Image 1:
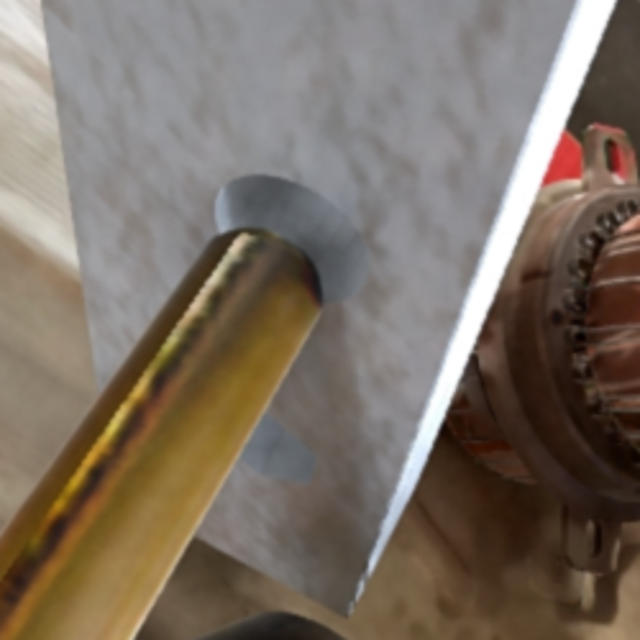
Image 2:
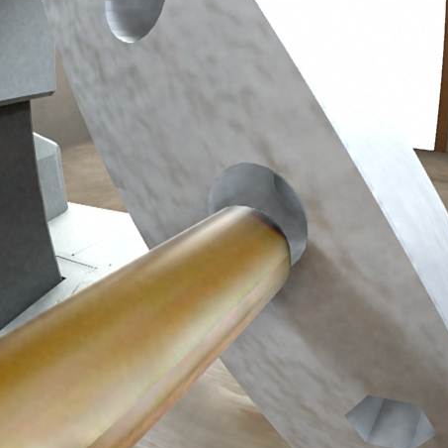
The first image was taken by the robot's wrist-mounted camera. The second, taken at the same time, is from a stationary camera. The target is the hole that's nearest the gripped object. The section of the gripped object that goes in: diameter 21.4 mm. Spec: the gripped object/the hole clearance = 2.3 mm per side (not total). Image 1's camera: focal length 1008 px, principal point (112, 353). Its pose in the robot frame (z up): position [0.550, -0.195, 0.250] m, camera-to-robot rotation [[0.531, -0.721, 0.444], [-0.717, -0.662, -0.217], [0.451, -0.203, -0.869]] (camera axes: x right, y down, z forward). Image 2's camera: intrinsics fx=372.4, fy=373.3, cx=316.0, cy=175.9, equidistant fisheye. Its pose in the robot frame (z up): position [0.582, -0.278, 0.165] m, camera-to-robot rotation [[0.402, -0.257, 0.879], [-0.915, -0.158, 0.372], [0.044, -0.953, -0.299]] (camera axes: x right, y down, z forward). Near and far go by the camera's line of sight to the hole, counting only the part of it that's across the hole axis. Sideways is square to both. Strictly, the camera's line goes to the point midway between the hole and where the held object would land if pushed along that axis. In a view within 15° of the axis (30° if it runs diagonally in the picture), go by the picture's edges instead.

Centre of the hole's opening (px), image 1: (289, 241)
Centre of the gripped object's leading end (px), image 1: (271, 267)
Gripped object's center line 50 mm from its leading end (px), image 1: (99, 521)
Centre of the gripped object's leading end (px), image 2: (255, 245)
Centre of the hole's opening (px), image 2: (254, 220)
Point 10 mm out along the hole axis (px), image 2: (227, 237)
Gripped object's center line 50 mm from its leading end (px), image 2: (65, 390)
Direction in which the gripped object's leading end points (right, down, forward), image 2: [0.40, -0.27, 0.88]
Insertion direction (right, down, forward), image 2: [0.40, -0.26, 0.88]
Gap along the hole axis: 2.3 mm
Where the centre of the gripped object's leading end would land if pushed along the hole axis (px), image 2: (260, 241)
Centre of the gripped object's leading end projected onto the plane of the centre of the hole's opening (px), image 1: (277, 257)
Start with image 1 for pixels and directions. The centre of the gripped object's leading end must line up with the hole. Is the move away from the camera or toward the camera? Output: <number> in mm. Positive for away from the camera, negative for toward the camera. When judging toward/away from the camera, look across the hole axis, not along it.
-5.2
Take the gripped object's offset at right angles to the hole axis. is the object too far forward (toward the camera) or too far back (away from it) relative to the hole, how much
too far back, 5.2 mm
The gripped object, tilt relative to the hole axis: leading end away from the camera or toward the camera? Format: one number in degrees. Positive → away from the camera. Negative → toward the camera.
-0.5
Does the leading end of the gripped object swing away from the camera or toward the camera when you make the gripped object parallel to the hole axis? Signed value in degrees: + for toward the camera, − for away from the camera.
-0.5
